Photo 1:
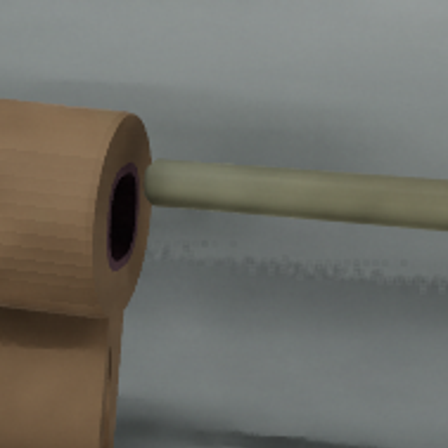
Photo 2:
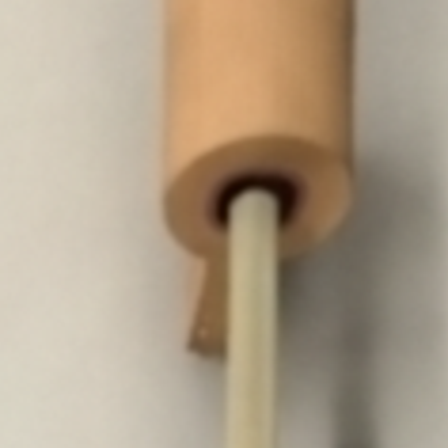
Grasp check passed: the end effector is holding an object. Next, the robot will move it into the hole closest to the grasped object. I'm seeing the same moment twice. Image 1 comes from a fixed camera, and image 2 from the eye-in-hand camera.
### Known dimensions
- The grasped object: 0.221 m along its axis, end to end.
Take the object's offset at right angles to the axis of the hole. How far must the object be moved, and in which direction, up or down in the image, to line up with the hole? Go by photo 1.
3.1 mm down
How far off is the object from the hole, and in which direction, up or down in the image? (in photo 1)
3.1 mm up
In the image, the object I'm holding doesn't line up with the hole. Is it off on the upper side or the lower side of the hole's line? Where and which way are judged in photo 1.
upper
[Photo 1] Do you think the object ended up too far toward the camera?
Yes
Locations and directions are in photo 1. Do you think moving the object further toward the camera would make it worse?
Yes
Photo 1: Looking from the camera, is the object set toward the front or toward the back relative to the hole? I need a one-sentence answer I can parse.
It is set toward the front.
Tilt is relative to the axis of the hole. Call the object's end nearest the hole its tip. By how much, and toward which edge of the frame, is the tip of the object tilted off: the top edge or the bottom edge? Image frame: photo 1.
2° toward the bottom edge
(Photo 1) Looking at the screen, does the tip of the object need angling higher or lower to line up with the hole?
Higher
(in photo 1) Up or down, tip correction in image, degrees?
Up 2°
